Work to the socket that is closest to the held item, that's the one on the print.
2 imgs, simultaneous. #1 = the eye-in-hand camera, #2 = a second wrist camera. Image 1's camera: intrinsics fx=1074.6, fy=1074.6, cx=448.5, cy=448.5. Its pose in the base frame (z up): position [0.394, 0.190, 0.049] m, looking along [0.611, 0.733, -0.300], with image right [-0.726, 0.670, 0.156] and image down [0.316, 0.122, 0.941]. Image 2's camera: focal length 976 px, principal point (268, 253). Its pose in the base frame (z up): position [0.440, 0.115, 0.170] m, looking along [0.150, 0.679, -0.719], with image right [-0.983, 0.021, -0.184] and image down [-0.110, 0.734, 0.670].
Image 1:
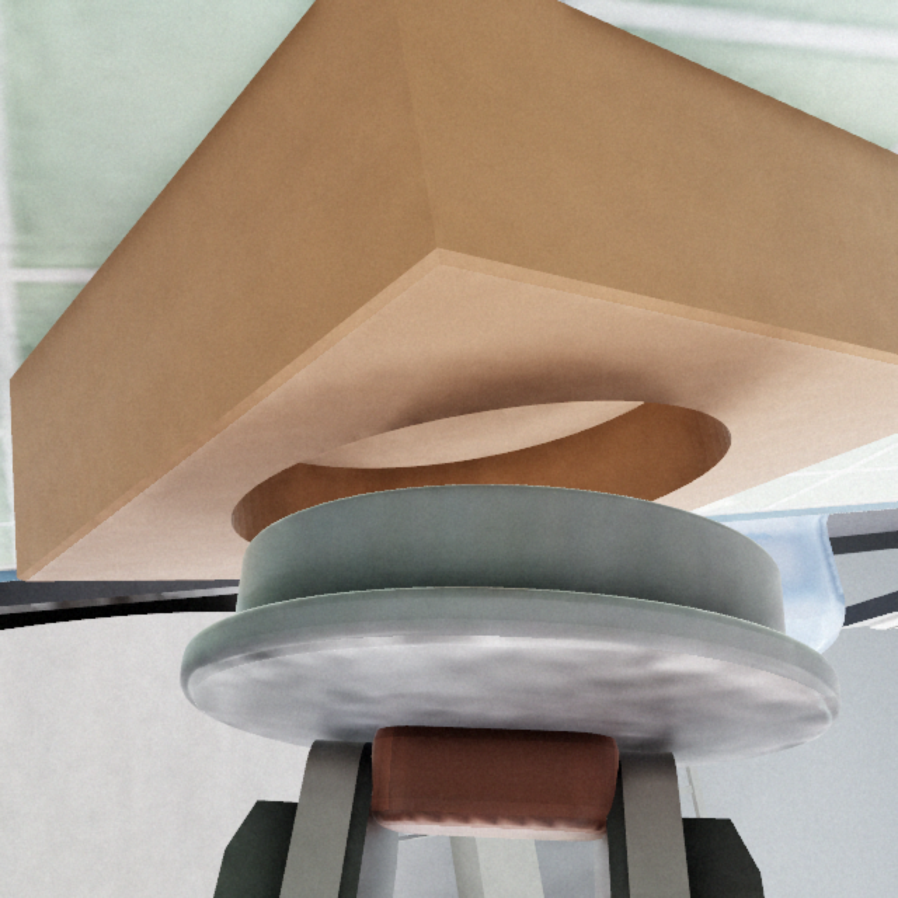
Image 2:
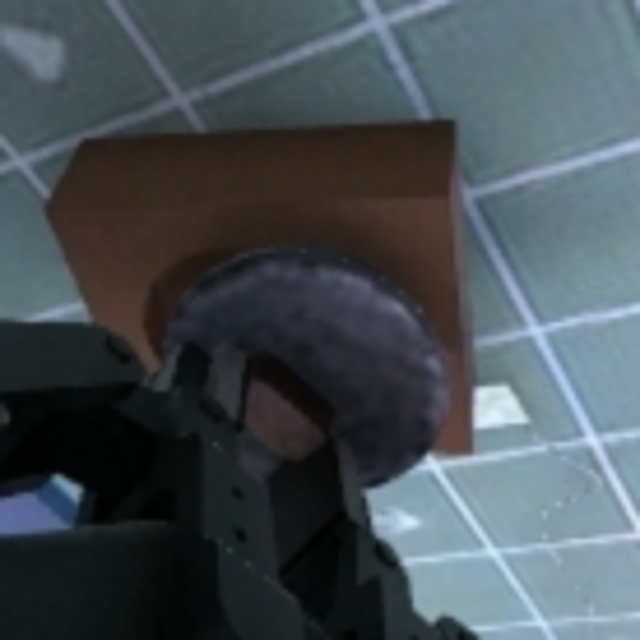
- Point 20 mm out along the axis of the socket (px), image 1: (510, 656)
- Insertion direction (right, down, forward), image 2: [0.18, -0.67, 0.72]
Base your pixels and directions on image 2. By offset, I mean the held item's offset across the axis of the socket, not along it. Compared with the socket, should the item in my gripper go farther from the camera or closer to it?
It should go farther from the camera.
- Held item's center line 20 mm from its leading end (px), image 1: (501, 795)
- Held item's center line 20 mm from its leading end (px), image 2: (293, 404)
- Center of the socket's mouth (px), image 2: (264, 340)
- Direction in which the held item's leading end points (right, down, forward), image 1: [0.05, -0.91, 0.42]
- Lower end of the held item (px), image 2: (314, 348)
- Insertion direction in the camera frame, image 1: [-0.16, -0.94, 0.30]
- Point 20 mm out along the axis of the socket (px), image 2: (247, 404)
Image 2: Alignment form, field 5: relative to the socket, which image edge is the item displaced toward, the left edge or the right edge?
Right edge
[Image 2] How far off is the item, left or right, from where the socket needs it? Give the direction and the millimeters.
11.5 mm right
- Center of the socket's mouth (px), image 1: (482, 494)
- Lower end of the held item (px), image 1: (507, 584)
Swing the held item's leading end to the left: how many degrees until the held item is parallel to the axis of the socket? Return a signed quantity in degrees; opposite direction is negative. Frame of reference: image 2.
6
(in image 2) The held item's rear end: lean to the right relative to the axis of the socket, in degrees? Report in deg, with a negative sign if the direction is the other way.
-6
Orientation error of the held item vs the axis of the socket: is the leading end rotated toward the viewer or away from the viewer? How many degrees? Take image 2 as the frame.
Away, 12°
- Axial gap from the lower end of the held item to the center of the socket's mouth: 15.4 mm
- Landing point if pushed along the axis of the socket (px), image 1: (481, 439)
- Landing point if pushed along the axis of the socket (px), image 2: (324, 299)
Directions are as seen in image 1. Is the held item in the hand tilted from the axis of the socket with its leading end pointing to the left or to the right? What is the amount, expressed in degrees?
Right, 11°
